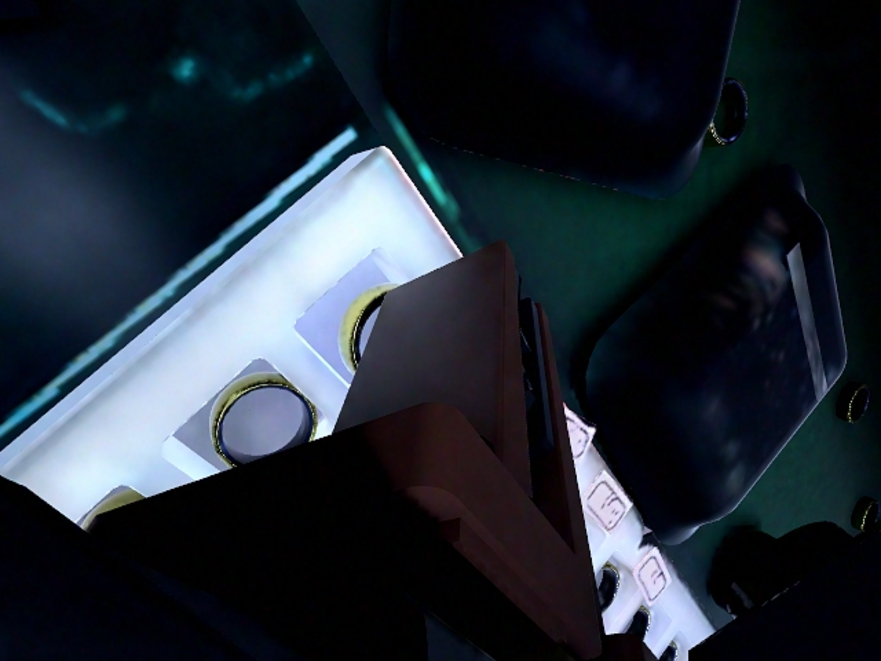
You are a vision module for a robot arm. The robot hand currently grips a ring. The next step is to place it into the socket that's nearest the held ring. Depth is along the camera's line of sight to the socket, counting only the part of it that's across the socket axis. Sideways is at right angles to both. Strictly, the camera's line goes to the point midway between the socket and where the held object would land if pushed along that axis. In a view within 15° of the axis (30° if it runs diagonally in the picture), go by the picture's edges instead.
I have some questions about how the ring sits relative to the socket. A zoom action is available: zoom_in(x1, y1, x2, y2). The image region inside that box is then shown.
zoom_in(200, 210, 490, 500)
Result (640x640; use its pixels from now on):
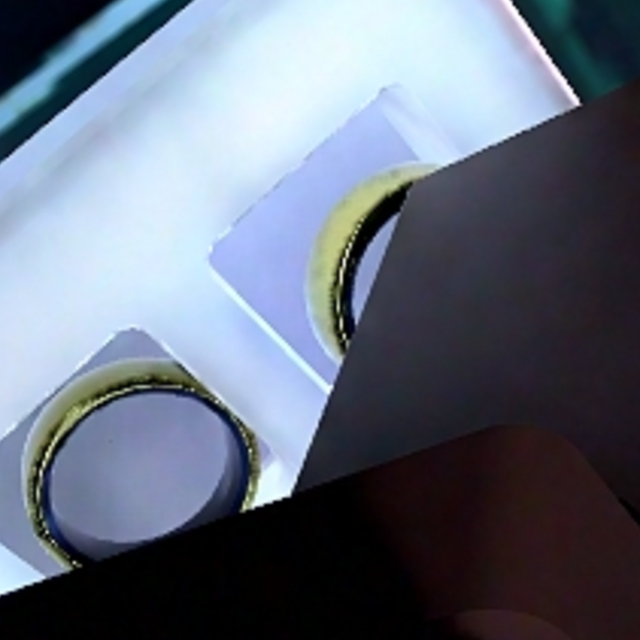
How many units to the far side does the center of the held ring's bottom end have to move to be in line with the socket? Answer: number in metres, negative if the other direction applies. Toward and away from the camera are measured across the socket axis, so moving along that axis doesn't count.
-0.0004
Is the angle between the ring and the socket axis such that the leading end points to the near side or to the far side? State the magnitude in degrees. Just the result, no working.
near side, 5.0°
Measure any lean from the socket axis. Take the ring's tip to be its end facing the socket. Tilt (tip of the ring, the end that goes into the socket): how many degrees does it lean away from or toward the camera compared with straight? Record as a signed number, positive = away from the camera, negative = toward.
-5.0°
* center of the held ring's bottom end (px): (411, 274)
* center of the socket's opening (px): (383, 260)
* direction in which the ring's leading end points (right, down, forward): [-0.55, -0.23, 0.81]
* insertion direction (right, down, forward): [-0.48, -0.20, 0.85]
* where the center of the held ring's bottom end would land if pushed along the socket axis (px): (386, 261)
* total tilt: 5.0°
